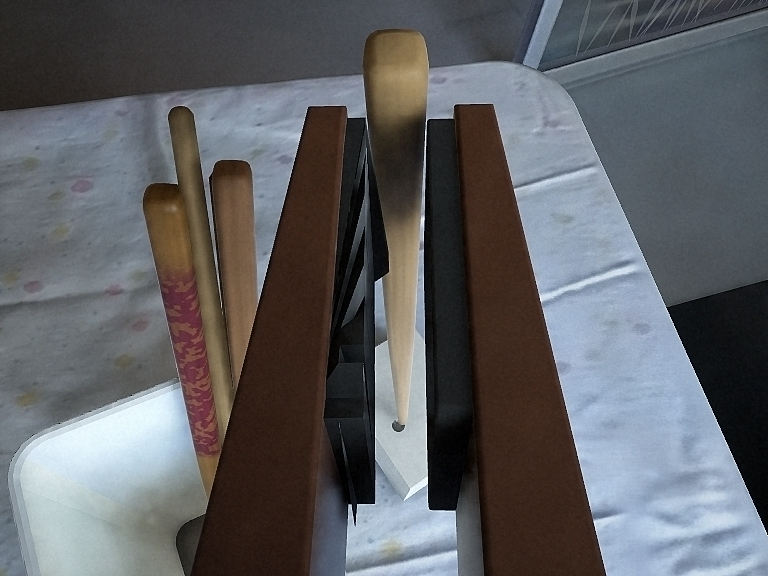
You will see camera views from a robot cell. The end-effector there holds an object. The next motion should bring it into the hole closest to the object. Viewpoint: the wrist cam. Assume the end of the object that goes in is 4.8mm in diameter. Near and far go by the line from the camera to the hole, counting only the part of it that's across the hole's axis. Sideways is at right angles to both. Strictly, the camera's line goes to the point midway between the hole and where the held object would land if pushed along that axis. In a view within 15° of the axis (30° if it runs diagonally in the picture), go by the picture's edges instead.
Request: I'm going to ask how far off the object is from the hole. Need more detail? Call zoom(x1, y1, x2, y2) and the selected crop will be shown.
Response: zoom(350, 380, 450, 480)
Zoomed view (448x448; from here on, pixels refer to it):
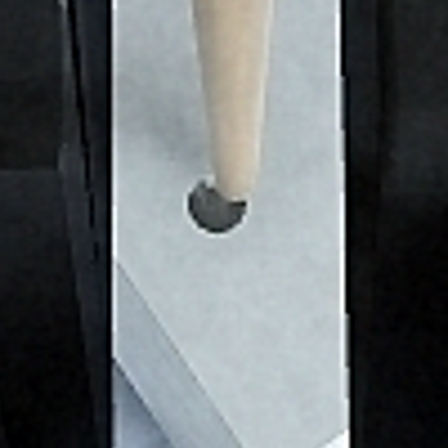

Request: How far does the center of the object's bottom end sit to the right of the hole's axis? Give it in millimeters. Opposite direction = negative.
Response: 1.0

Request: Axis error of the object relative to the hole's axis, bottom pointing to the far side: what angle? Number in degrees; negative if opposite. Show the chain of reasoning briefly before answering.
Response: If it were straight, the object would be seen about 16° from end-on
It's seen about 9° from end-on
Its back end leans 16 - 9 = 7° to the near side, so its bottom points to the far side
So: 7

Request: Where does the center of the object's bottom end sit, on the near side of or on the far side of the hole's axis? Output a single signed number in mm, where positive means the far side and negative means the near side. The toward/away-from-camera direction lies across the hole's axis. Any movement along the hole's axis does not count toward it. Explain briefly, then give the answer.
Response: Bottom at [235, 180], hole at [217, 204]
Gap along the axis ≈ 3.3 mm
Pushed straight in, it lands at [232, 189]
Its miss has a component of 19.8 px to the far side
Scale that way ≈ 9.51 px/mm
Offset = 19.8 / 9.51 = 2.1 mm
So: 2.1

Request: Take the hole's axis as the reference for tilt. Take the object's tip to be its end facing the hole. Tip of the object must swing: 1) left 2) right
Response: 1

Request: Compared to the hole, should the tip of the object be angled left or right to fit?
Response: Left.

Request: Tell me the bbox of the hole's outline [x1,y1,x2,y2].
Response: [188, 176, 245, 233]

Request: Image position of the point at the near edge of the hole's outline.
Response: [207, 231]

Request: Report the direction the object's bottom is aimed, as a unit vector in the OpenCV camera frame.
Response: [0.03, 0.35, 0.94]

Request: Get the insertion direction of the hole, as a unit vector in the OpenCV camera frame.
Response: [-0.07, 0.44, 0.89]
